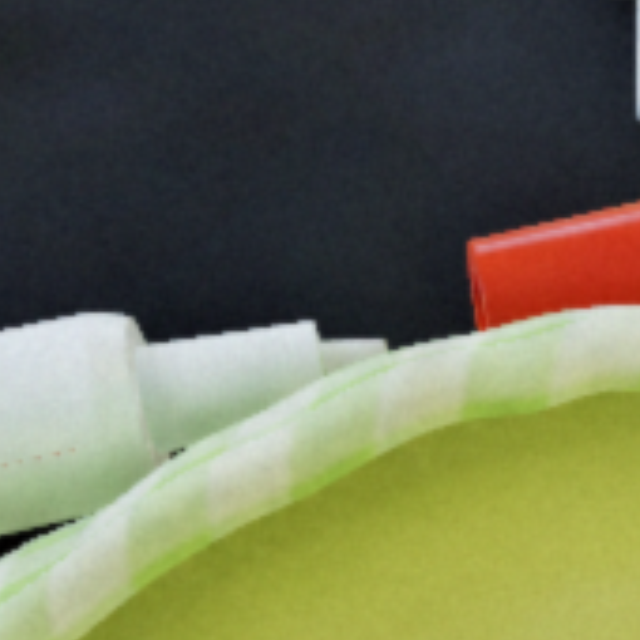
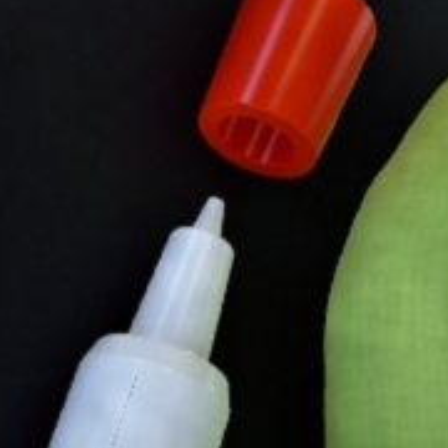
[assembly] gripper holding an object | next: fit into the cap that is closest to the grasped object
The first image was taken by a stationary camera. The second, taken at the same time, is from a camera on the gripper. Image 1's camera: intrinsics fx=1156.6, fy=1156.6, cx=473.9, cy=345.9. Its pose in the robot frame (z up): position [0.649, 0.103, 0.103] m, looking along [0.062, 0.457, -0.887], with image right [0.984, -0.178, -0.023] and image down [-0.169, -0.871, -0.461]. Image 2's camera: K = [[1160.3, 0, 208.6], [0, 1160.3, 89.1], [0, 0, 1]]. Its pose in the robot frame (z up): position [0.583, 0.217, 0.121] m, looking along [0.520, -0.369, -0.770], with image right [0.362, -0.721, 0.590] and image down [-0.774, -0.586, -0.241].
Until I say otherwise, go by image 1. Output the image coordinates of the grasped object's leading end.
[387, 349]
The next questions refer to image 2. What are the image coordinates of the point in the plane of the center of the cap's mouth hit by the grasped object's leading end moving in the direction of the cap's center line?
[242, 142]
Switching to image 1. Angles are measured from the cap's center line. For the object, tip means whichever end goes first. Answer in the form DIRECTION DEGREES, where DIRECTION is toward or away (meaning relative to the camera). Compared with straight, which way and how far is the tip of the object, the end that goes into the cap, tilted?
away 4.1
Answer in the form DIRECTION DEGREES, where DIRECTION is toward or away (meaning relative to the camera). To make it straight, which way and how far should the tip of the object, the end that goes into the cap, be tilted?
toward 4.1
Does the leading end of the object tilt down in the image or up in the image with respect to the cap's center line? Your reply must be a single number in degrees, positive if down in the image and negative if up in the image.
-2.5
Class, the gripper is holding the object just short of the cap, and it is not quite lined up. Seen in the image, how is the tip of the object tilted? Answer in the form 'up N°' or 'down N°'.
up 2.5°
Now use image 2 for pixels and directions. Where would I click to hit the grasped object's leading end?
[216, 200]
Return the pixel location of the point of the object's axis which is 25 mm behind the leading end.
[154, 387]
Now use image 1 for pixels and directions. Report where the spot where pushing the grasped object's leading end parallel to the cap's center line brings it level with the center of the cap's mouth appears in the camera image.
[482, 332]
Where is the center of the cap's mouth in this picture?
[483, 327]
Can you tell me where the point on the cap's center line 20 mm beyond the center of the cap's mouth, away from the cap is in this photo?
[267, 364]
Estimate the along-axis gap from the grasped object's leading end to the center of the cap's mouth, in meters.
0.0090 m
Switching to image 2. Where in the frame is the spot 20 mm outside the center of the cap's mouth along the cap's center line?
[198, 276]
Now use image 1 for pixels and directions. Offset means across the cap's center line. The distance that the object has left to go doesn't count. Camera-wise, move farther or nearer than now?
Nearer
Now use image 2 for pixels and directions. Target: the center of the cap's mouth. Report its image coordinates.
[256, 141]
